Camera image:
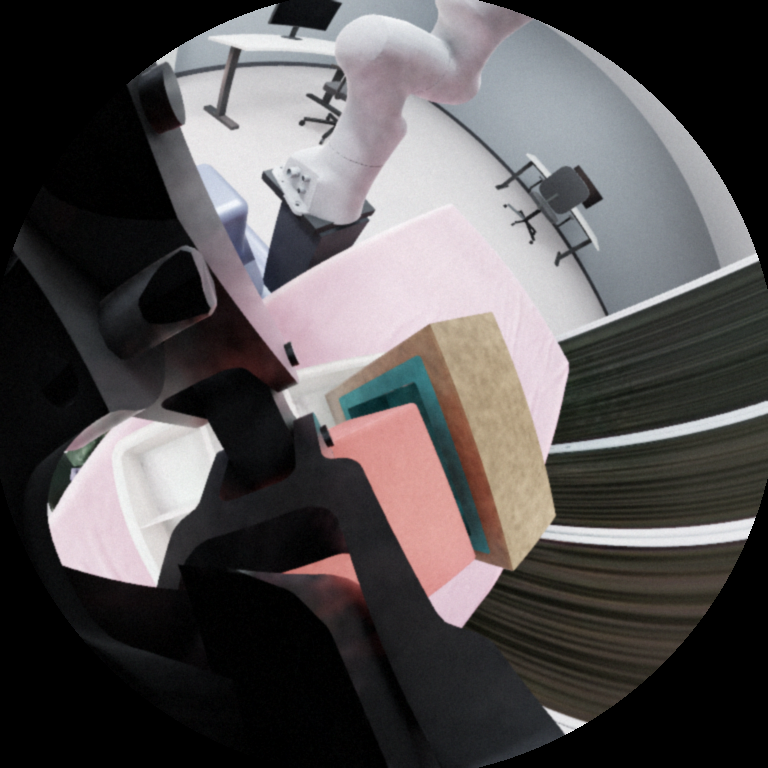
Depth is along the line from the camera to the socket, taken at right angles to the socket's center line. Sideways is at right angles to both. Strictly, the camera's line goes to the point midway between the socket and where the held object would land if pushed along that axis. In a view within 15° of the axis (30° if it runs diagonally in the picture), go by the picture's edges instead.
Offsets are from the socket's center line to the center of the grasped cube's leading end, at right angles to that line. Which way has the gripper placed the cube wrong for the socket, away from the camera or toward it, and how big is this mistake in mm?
Toward the camera, 7.8 mm.
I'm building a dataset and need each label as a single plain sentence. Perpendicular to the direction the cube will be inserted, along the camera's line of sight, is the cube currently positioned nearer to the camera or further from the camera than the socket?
It is positioned nearer to the camera.
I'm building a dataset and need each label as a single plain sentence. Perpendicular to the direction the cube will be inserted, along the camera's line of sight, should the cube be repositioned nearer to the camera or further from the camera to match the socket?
It should be repositioned further from the camera.
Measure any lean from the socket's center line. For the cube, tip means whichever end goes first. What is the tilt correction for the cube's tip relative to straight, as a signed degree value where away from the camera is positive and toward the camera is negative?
+4°
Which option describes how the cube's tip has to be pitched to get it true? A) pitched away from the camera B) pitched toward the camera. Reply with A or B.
A
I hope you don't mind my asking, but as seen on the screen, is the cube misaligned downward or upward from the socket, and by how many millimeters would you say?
Downward, 7.9 mm
